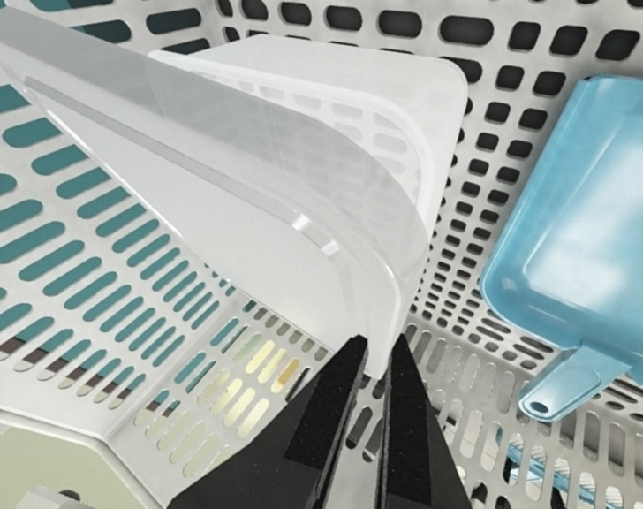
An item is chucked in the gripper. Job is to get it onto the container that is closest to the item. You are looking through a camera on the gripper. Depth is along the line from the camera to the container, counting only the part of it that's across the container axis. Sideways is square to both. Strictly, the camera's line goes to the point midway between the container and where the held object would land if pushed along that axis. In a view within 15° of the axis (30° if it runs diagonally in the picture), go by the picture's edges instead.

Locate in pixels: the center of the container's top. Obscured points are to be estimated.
(293,249)
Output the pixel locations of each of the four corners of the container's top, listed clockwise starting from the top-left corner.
(125,43), (451,110), (392,370), (251,287)
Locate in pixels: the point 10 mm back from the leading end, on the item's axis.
(252,273)
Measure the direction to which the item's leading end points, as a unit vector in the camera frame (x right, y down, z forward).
[0.54, -0.76, 0.35]
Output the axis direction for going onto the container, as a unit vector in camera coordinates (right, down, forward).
[0.54, -0.67, 0.51]
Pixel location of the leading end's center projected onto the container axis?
(269,275)
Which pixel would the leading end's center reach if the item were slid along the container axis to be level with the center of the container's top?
(292,230)
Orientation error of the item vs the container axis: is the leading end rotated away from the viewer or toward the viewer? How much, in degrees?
Toward, 9.3°
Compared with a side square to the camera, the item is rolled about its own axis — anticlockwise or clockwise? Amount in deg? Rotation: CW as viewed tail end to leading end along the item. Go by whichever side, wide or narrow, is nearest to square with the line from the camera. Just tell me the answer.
Anticlockwise, 31.3°
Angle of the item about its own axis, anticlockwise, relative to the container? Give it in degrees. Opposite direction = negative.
-4.7
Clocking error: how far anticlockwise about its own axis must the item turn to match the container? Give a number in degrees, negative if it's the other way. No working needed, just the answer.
4.7
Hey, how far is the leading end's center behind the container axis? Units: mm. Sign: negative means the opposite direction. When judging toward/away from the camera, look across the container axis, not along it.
-16
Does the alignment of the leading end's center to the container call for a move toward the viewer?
No
